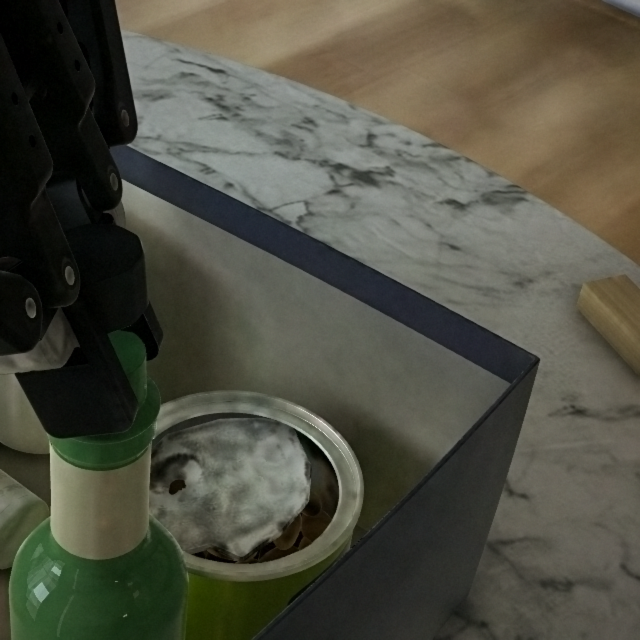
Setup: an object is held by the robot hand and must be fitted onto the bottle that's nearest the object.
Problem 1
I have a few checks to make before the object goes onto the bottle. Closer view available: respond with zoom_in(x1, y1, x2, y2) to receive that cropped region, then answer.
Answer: zoom_in(0, 170, 220, 390)
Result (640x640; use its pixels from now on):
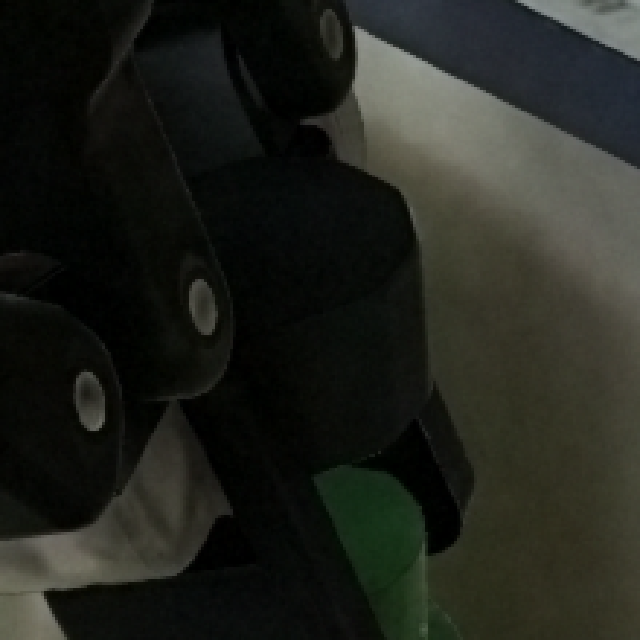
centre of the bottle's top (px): (297, 526)
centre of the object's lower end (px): (284, 392)
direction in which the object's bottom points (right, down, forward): [-0.01, 0.78, 0.62]
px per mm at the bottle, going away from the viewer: 8.3
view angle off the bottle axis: 49 degrees
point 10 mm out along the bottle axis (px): (298, 428)
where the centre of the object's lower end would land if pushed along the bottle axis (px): (282, 537)
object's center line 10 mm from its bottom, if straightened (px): (285, 288)

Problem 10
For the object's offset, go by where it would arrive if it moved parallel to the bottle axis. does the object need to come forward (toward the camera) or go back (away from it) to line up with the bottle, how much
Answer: back, 1.4 mm

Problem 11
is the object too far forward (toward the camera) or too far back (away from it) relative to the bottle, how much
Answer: too far forward, 1.4 mm

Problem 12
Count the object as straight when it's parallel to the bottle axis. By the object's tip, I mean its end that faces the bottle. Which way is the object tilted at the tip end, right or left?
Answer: Right

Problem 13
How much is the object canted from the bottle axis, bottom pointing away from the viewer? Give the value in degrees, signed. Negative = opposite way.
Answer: -1

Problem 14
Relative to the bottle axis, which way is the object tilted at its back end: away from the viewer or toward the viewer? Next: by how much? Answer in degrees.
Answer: away, 1 degree

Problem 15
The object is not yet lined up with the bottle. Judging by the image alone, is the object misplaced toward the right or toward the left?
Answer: Toward the left

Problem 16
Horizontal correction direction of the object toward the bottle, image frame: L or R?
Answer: R
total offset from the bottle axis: 0.18 cm
